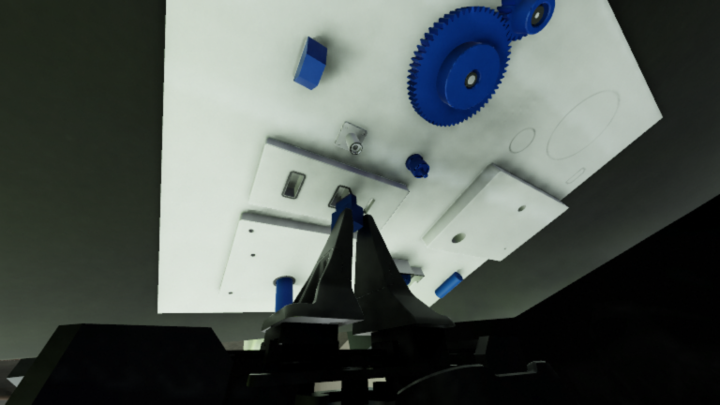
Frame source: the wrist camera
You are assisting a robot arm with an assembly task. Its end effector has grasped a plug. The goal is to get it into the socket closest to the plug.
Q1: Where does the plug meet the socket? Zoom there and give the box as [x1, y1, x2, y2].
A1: [290, 160, 390, 260]
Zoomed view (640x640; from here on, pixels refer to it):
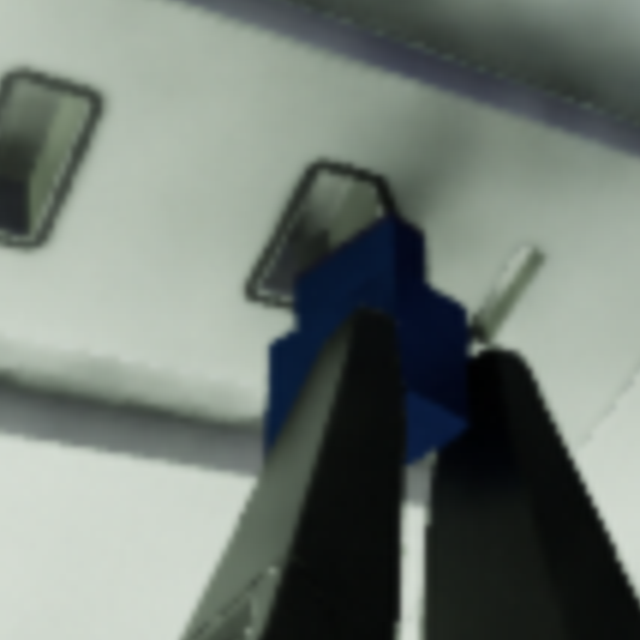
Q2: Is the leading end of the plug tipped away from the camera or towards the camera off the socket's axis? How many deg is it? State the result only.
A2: towards, 8.7°
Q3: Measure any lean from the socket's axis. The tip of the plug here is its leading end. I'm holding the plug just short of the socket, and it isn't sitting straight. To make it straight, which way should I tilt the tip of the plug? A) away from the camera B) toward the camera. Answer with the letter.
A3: A
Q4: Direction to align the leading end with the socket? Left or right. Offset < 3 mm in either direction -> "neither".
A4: left
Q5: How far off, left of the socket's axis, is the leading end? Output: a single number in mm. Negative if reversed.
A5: -4
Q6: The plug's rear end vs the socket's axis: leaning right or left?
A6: left
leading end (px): [365, 258]
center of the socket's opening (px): [325, 241]
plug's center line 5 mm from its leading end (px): [366, 291]
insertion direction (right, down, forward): [-0.24, -0.64, 0.73]
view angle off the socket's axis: 40.0°
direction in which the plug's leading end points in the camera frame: [-0.05, -0.78, 0.62]
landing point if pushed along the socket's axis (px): [358, 235]
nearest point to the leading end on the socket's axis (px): [332, 264]
